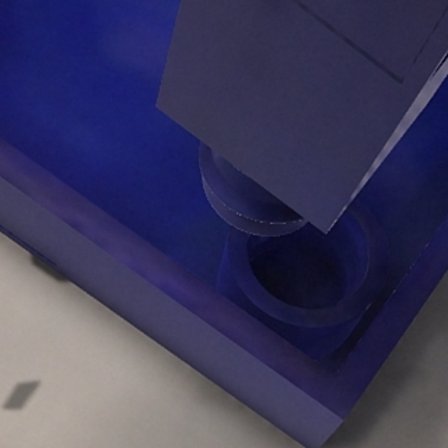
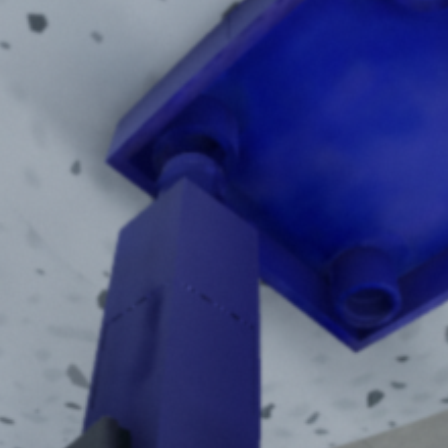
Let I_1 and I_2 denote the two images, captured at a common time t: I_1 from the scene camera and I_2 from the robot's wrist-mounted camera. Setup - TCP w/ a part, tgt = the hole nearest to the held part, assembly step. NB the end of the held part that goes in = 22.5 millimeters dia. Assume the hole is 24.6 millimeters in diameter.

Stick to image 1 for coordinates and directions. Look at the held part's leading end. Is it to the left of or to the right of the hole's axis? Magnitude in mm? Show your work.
Leading end at [262, 183], hole at [309, 250]
Gap along the axis ≈ 29.3 mm
Pushed straight in, it lands at [241, 250]
Its miss has a component of 63.1 px left
Scale that way ≈ 5.07 px/mm
Offset = 63.1 / 5.07 = 12.4 mm
Answer: 12.4 mm left

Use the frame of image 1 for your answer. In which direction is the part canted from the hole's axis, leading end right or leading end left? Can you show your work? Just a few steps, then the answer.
Leading end at [262, 183]
30 mm back along its center line: [307, 89]
If it were straight, that would be at [290, 90]
The difference has a component of 15.0 px right
At about 7.04 px/mm, that's 15.0 / 7.04 = 2.1 mm
Its back end leans asin(2.1 / 30) = 4° that way, so its leading end points left
Answer: Left

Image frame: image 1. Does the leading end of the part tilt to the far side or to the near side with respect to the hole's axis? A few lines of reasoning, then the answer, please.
Leading end at [262, 183]
30 mm back along its center line: [307, 89]
If it were straight, that would be at [290, 90]
The difference has a component of 8.1 px to the far side
At about 5.87 px/mm, that's 8.1 / 5.87 = 1.4 mm
Its back end leans asin(1.4 / 30) = 3° that way, so its leading end points to the near side
Answer: Near side

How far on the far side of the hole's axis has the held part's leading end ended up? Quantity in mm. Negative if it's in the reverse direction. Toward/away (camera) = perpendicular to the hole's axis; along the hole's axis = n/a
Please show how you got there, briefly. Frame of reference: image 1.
Image 1: leading end at [262, 183], hole at [309, 250]
Image 2: leading end at [192, 176], hole at [194, 161]
Let g be the gap along the axis, d the offset away from image 1's camera, and s the offset to the right in image 1
s ≈ -12.4 mm
In image 1 it looks 7.0 mm out along the axis: 0.43 g + 0.9 d + 0.07 s = 7.0
In image 2 it looks -0.2 mm across the axis (right is positive): 0.93 d - 0.37 s = -0.2
Solving: g = 29.1 mm, d = -5.1 mm
Answer: -5.1
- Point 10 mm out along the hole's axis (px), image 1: [318, 230]
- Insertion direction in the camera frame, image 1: [-0.27, 0.33, 0.90]
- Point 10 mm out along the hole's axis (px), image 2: [193, 176]
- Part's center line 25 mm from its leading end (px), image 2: [188, 229]
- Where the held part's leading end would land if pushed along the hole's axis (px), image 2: [197, 131]
